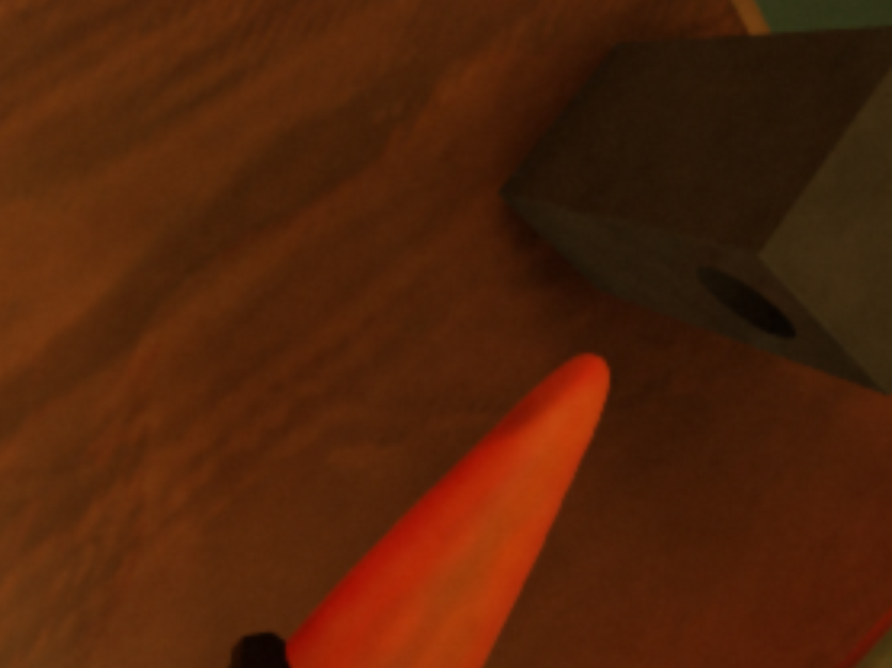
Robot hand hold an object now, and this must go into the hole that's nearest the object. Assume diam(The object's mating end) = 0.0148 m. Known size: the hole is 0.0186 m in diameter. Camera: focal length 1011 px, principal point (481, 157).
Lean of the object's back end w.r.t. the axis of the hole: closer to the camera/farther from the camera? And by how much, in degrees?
closer, 1°
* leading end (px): (600, 357)
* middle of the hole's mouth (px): (744, 302)
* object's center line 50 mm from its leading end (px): (402, 633)
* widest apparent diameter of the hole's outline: 121 px
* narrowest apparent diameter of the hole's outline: 30 px
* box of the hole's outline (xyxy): [694, 265, 795, 338]
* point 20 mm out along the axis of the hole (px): (672, 403)
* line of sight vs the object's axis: 81°
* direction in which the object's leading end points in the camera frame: [0.61, -0.76, 0.24]
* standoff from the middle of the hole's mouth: 21.2 mm
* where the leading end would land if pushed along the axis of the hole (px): (677, 253)
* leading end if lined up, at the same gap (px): (668, 409)
